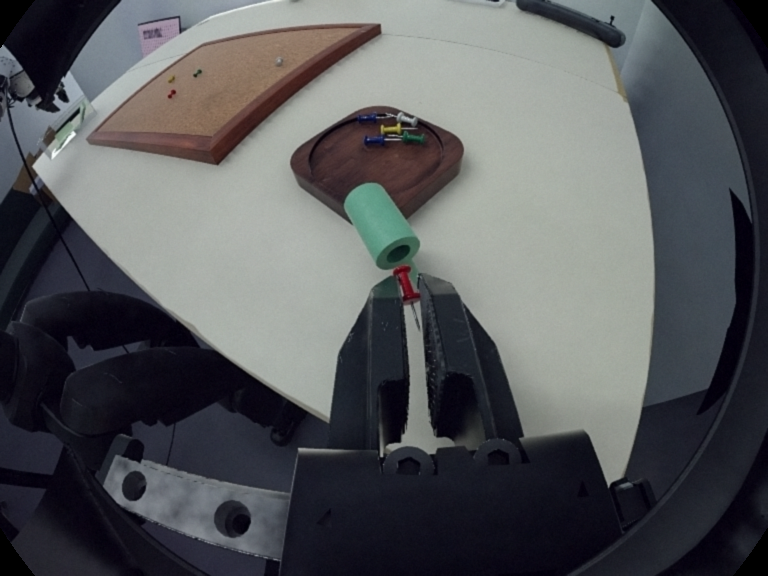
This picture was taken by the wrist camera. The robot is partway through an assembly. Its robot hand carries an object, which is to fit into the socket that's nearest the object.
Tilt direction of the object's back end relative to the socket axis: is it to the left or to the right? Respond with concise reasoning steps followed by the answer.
Leading end at (401, 268)
20 mm back along its center line: (417, 321)
If it were straight, that would be at (429, 315)
The difference has a component of 13.8 px to the left
At about 3.05 px/mm, that's 13.8 / 3.05 = 4.5 mm
Its back end leans asin(4.5 / 20) = 13° that way, so its leading end points to the right
So: Left
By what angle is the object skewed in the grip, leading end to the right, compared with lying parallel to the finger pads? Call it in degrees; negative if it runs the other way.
-13
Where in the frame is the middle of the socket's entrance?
(398, 253)
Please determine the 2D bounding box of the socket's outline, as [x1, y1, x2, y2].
[386, 244, 410, 262]
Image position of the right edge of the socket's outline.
(410, 246)
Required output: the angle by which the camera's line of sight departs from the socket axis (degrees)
60°
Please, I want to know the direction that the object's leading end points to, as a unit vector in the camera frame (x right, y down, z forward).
[-0.24, -0.90, 0.36]
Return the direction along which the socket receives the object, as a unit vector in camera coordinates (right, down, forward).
[-0.43, -0.79, 0.44]
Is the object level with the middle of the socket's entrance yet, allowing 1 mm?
No
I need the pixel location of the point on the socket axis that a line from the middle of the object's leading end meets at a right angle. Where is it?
(404, 263)
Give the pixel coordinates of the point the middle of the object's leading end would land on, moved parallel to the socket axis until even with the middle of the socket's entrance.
(395, 258)
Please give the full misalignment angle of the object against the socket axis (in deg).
13°
